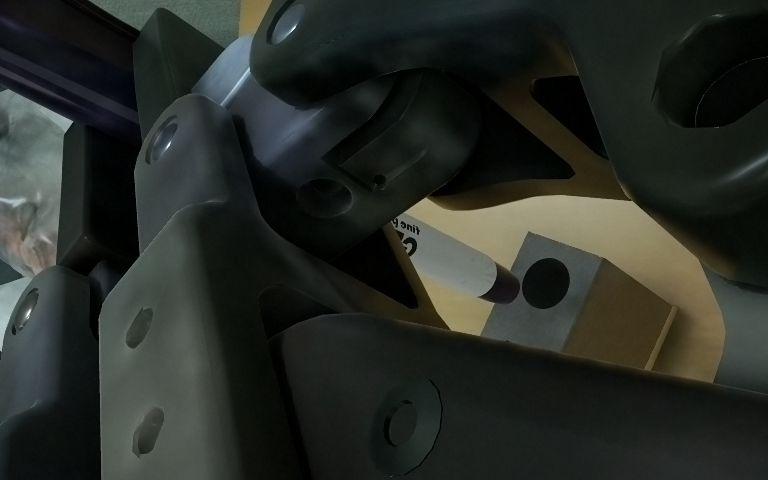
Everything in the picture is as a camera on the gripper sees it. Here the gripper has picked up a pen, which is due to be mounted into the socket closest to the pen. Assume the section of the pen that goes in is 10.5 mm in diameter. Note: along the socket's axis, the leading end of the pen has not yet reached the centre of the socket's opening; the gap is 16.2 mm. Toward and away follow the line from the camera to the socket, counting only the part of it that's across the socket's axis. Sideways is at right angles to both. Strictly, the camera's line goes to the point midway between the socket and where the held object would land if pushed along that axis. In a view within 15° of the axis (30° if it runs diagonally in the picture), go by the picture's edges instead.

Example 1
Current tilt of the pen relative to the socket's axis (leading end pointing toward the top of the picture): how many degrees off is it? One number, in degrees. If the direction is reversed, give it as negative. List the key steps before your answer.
Leading end at [509, 290]
50 mm back along its center line: [381, 228]
If it were straight, that would be at [384, 223]
The difference has a component of 4.9 px toward the bottom of the picture
At about 4.92 px/mm, that's 4.9 / 4.92 = 1.0 mm
Its rear end leans asin(1.0 / 50) = 1° that way, so its leading end points toward the top of the picture
So: 1

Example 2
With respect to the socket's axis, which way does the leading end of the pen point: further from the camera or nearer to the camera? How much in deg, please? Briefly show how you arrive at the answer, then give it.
Leading end at [509, 290]
50 mm back along its center line: [381, 228]
If it were straight, that would be at [384, 223]
The difference has a component of 0.1 px nearer to the camera
At about 3.48 px/mm, that's 0.1 / 3.48 = 0.0 mm
Its rear end leans asin(0.0 / 50) = 0° that way
So: 0 deg

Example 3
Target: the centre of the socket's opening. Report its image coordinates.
[545, 283]

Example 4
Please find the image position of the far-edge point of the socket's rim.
[525, 272]

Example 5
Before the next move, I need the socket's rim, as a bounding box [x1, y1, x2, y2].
[522, 257, 569, 309]

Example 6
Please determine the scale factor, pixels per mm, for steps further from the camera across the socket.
3.2

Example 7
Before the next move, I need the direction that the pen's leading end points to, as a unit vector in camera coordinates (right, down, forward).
[0.63, 0.30, 0.71]

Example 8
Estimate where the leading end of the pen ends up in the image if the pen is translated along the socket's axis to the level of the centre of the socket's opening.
[541, 307]
